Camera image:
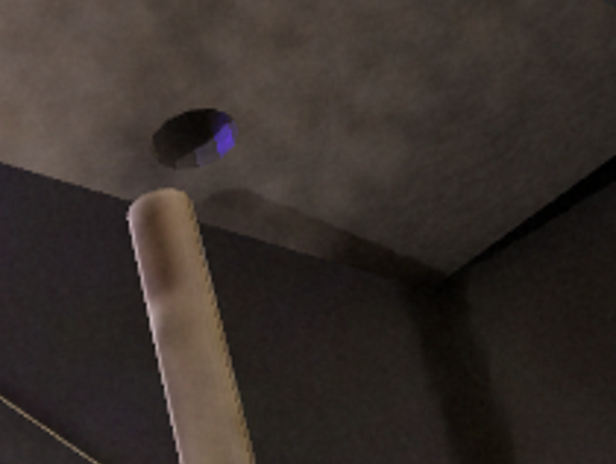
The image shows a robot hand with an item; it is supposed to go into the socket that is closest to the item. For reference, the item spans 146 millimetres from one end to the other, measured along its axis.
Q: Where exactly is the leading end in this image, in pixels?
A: (159, 209)
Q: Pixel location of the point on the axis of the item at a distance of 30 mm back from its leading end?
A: (209, 428)
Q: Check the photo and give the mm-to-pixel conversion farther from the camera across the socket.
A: 5.4
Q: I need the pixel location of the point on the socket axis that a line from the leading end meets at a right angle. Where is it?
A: (202, 172)
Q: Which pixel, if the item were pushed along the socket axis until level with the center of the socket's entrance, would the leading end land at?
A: (152, 177)
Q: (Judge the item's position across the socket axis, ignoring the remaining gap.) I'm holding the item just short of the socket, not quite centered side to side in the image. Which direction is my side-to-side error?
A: Leftward.
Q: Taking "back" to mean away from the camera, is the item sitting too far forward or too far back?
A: too far back
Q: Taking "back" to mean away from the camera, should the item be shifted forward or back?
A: forward
